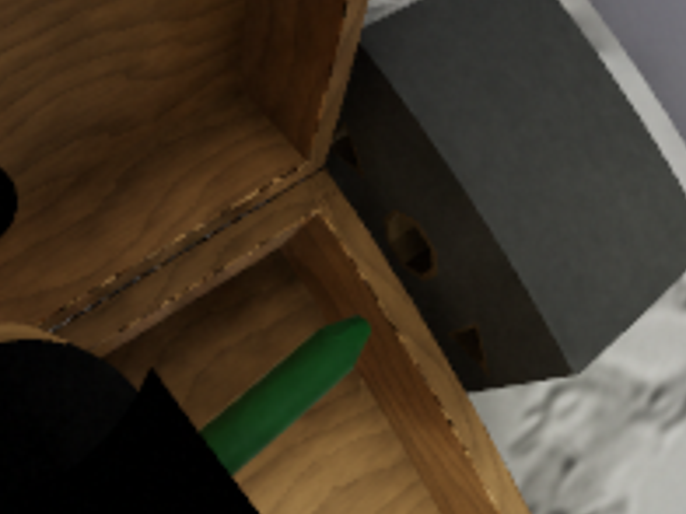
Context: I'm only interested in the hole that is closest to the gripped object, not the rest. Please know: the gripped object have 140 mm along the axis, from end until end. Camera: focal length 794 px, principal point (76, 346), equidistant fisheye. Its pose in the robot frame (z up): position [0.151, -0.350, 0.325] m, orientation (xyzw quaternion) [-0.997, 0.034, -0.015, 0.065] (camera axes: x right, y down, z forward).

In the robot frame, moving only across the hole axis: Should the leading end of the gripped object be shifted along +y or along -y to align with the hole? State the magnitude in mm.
+y, 5.7 mm
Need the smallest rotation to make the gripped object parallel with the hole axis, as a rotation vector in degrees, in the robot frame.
[4, -7, -6]
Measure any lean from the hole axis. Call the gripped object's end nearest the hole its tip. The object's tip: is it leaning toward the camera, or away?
away
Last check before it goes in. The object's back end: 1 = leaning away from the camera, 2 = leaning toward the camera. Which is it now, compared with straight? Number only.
2
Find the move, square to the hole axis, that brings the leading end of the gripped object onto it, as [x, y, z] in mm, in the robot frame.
[-3.0, 5.7, 0.9]
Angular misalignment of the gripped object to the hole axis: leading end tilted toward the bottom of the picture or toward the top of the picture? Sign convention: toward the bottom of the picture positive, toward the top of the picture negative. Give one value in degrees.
-6
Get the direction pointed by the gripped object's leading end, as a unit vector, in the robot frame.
[0.82, 0.55, -0.14]
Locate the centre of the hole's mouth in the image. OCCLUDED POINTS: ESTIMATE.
(410, 245)
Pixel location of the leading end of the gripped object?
(362, 323)
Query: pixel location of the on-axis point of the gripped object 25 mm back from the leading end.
(260, 414)
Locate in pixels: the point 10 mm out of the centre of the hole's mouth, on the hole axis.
(368, 274)
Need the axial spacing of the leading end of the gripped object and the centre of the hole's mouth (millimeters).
15.5 mm
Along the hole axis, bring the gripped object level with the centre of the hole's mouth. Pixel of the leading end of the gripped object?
(427, 277)
